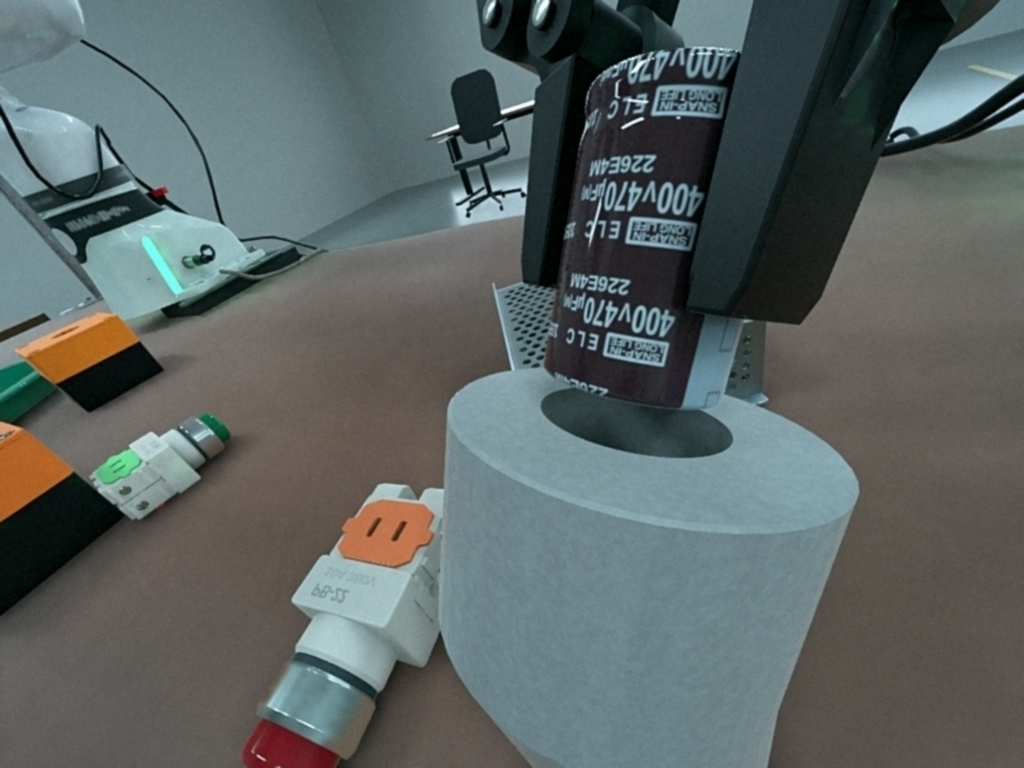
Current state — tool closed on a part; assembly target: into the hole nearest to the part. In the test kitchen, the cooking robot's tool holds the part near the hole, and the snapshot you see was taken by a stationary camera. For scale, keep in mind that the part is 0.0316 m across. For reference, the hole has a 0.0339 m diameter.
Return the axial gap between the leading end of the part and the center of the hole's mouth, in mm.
5.6 mm
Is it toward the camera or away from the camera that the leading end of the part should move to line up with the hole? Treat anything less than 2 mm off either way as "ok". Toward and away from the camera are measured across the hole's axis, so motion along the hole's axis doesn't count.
ok
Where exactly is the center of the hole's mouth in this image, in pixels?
(631, 415)
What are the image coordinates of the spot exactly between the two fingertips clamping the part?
(643, 300)
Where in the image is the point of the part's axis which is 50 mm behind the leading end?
(694, 73)
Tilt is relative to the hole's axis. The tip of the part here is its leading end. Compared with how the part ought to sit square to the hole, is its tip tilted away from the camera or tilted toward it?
Toward it
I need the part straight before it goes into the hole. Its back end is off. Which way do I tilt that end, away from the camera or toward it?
Toward the camera.
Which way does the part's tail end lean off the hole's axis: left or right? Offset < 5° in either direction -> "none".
none
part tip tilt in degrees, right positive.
-2
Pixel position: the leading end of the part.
(627, 383)
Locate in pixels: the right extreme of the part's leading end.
(719, 401)
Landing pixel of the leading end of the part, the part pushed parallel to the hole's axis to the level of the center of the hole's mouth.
(622, 411)
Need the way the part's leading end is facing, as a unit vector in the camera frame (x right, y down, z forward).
[-0.14, 0.96, 0.24]
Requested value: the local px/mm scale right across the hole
5.6
